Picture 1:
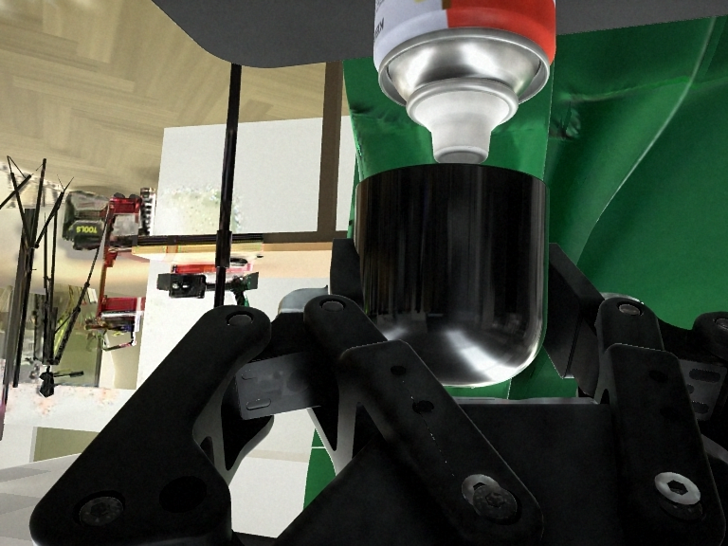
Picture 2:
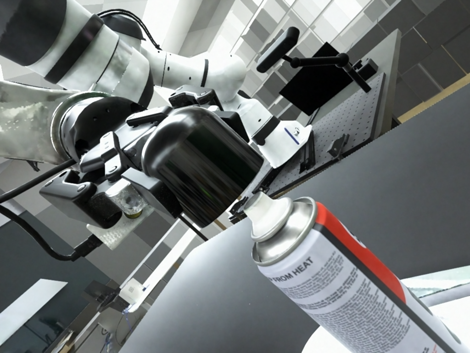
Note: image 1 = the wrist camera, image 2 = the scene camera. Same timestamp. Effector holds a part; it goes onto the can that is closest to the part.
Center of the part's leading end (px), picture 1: (450, 194)
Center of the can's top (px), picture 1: (460, 159)
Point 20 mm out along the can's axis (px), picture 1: (459, 226)
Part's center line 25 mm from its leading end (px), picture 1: (448, 282)
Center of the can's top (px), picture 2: (251, 200)
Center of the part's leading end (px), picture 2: (231, 192)
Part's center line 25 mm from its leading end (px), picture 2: (199, 162)
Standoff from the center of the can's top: 11.6 mm
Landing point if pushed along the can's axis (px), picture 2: (246, 205)
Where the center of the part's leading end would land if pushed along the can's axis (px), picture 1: (451, 154)
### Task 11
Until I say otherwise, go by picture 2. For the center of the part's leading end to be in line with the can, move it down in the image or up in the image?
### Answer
Up
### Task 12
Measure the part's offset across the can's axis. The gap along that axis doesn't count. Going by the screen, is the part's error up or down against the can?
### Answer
The error is down on the screen.
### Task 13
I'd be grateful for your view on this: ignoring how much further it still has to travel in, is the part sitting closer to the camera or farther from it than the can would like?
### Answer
farther
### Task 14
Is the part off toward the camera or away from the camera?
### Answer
away from the camera
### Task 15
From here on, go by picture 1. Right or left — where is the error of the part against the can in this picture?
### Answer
Left
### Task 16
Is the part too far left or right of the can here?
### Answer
left
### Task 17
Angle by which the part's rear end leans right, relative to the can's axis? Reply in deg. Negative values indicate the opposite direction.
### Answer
0
